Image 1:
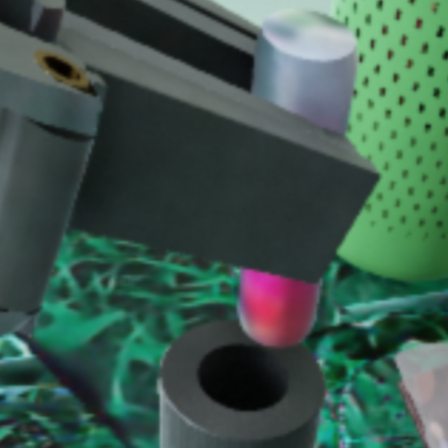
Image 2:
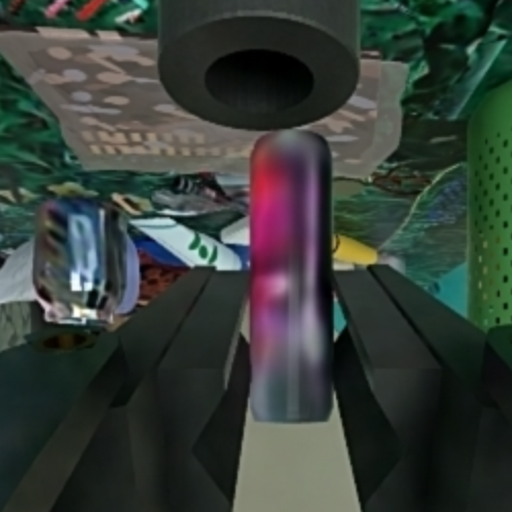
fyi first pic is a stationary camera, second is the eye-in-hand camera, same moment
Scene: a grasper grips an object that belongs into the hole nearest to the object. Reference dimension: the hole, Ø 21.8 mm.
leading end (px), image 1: [275, 323]
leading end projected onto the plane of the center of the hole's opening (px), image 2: [291, 109]
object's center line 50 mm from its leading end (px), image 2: [291, 377]

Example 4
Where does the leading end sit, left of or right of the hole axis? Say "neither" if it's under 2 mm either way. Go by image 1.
right

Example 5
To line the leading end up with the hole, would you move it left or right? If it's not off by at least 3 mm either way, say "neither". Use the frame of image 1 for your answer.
left
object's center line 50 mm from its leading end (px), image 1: [302, 92]
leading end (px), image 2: [291, 146]
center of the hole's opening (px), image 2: [259, 84]

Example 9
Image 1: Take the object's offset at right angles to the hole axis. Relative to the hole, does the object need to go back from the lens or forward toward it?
Forward toward the lens, 10 mm.

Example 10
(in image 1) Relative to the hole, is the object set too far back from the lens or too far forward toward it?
Too far back from the lens, 10 mm.
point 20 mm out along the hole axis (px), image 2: [258, 183]
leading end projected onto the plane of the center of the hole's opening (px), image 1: [271, 351]
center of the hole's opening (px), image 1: [243, 376]

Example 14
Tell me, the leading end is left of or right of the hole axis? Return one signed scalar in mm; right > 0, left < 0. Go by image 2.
7

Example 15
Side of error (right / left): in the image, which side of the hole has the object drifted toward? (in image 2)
Right

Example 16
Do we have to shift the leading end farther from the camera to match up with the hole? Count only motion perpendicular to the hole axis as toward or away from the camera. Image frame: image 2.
no

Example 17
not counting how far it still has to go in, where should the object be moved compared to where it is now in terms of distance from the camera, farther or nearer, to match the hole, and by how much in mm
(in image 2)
nearer, 9 mm
